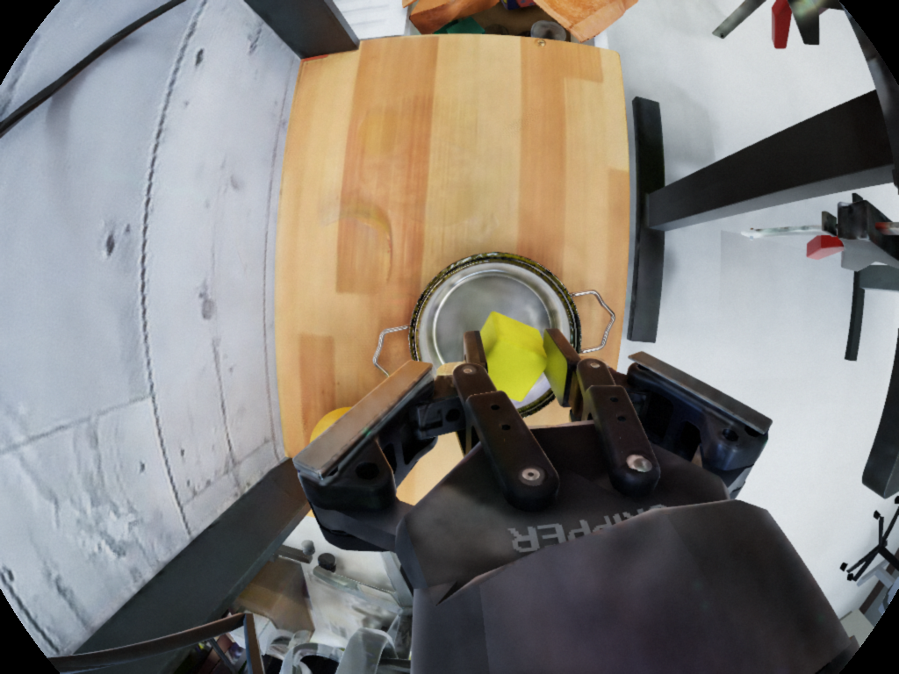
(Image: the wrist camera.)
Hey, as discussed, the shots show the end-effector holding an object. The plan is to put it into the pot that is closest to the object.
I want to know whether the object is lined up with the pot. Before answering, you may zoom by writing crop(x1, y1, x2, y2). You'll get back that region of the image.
crop(280, 190, 640, 550)
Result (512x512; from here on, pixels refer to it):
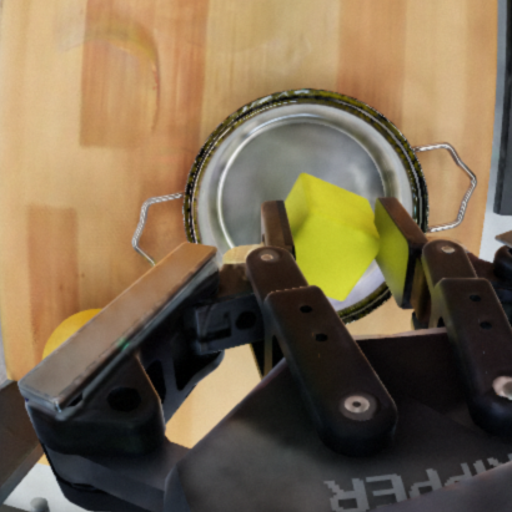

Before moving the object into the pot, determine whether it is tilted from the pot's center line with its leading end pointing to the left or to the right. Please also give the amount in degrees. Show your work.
Leading end at (317, 215)
20 mm back along its center line: (325, 245)
If it were straight, that would be at (320, 225)
The difference has a component of 5.3 px to the right
At about 2.9 px/mm, that's 5.3 / 2.9 = 1.8 mm
Its tail end leans asin(1.8 / 20) = 5° that way, so its leading end points to the left
Answer: left, 5 degrees

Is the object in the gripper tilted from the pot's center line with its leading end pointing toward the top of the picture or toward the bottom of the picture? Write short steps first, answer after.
Leading end at (317, 215)
20 mm back along its center line: (325, 245)
If it were straight, that would be at (320, 225)
The difference has a component of 20.5 px toward the bottom of the picture
At about 2.85 px/mm, that's 20.5 / 2.85 = 7.2 mm
Its tail end leans asin(7.2 / 20) = 21° that way, so its leading end points toward the top of the picture
Answer: up

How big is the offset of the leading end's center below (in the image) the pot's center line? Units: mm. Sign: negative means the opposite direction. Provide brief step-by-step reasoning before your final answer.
Leading end at (317, 215), pot at (306, 215)
Gap along the axis ≈ 10.0 mm
Pushed straight in, it lands at (316, 211)
Its miss has a component of 4.3 px toward the top of the picture
Scale that way ≈ 2.47 px/mm
Offset = 4.3 / 2.47 = 1.7 mm
Answer: -1.7

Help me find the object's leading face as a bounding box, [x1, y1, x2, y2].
[266, 169, 369, 256]

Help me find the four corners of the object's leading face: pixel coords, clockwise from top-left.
(301, 169), (369, 198), (331, 256), (266, 232)

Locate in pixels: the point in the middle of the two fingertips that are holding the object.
(329, 220)
